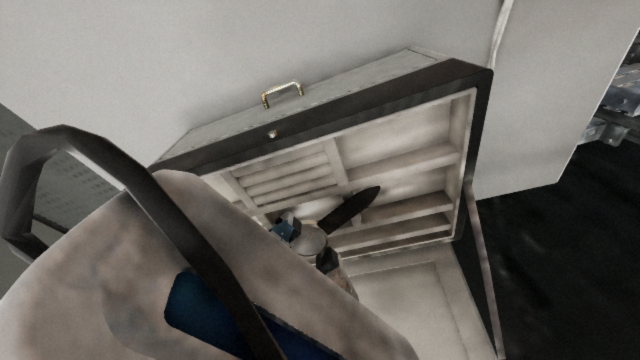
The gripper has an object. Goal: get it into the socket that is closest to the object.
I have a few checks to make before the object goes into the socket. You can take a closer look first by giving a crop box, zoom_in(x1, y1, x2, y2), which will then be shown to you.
zoom_in(210, 120, 390, 300)
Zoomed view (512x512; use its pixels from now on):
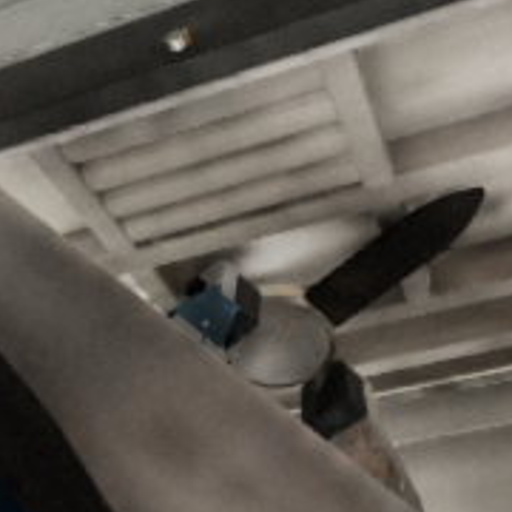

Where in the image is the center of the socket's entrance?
(285, 286)

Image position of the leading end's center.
(277, 328)

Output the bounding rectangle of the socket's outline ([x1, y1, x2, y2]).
[151, 209, 408, 347]

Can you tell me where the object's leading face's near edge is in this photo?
(278, 281)

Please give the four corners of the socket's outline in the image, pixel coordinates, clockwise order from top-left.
(151, 268), (373, 209), (408, 302), (214, 347)

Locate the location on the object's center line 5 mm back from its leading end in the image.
(277, 339)

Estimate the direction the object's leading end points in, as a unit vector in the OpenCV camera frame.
[-0.05, -0.41, 0.91]

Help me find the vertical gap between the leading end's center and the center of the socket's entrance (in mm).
11.1

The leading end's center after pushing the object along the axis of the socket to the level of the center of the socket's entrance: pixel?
(278, 298)

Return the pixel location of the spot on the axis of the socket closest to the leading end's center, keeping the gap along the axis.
(284, 315)

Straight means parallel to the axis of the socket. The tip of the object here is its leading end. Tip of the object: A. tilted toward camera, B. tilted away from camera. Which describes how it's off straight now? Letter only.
B

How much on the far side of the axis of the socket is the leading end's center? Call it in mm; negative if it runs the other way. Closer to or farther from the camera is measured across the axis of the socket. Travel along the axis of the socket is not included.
6.1
